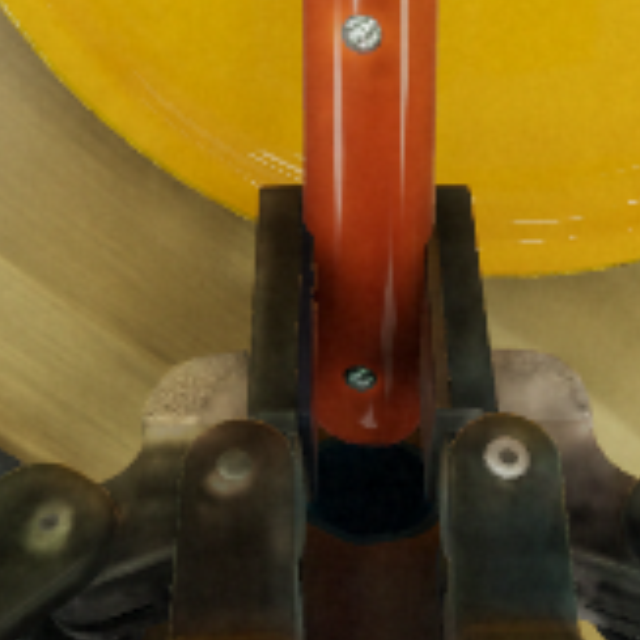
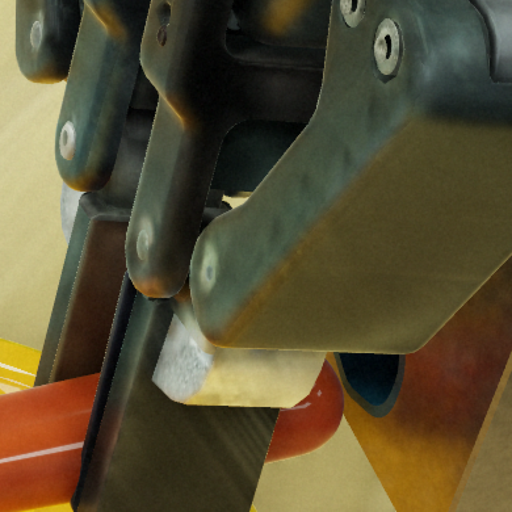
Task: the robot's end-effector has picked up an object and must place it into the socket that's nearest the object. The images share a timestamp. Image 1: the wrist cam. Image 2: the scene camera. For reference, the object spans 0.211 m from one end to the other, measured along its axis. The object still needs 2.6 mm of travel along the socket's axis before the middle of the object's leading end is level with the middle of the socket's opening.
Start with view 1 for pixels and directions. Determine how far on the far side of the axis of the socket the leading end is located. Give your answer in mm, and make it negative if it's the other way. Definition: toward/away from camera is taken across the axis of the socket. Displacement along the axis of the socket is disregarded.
+8

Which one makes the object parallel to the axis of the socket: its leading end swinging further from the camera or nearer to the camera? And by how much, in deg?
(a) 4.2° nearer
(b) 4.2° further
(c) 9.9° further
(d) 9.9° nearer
c
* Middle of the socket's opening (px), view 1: [368, 486]
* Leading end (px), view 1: [368, 432]
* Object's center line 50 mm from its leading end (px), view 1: [367, 142]
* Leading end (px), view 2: [336, 386]
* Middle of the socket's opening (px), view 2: [365, 335]
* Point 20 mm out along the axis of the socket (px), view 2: [229, 342]
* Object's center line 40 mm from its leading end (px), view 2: [55, 444]
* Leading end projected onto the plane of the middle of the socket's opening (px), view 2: [353, 385]
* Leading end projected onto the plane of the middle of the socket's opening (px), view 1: [368, 442]

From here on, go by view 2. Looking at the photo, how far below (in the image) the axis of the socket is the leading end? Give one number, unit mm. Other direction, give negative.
+7
